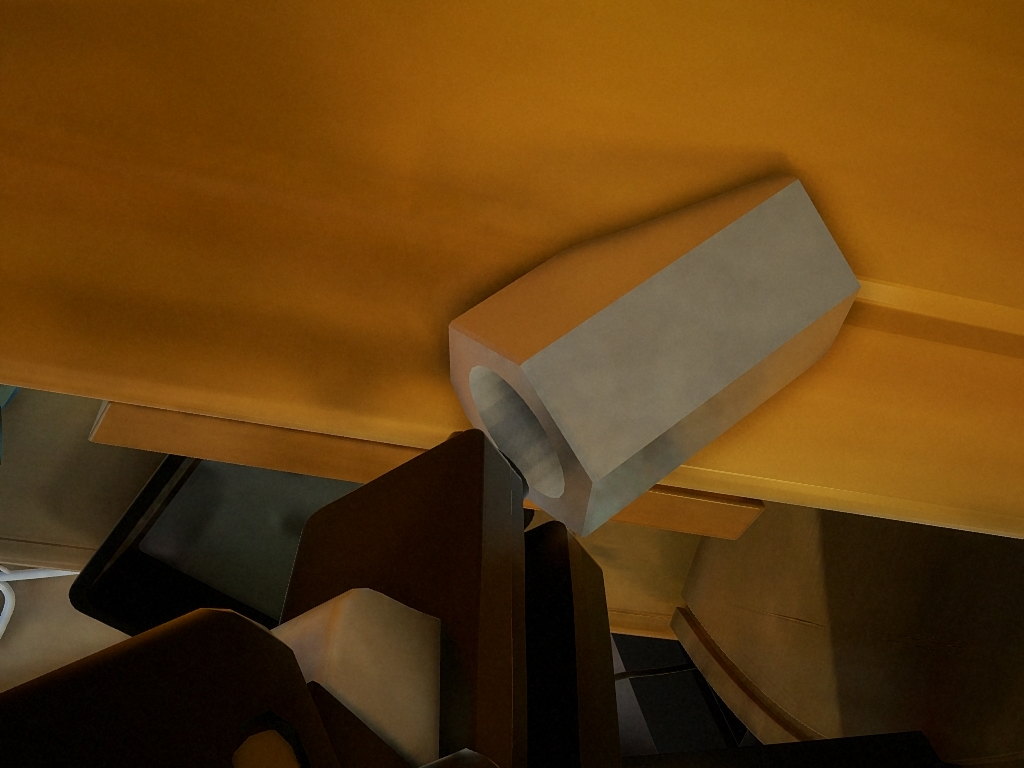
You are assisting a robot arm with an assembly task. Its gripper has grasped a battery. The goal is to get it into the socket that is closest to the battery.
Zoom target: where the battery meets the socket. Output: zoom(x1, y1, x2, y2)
zoom(380, 320, 660, 600)
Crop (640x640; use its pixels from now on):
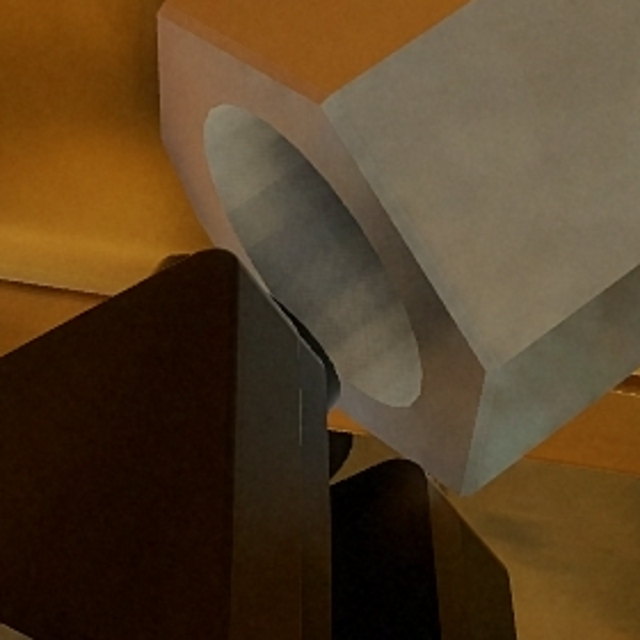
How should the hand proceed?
Tilt the battery's rear end 17° toward the top of the picture and 7° away from the viewer, pivoting on its leading end. Then guide it straight in.
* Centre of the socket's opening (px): (309, 257)
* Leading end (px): (252, 327)
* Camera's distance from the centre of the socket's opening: 11.5 cm
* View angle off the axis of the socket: 71°
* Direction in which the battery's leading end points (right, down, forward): [0.55, -0.71, 0.44]
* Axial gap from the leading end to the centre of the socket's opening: 3.8 mm
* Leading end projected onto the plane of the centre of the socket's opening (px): (316, 282)
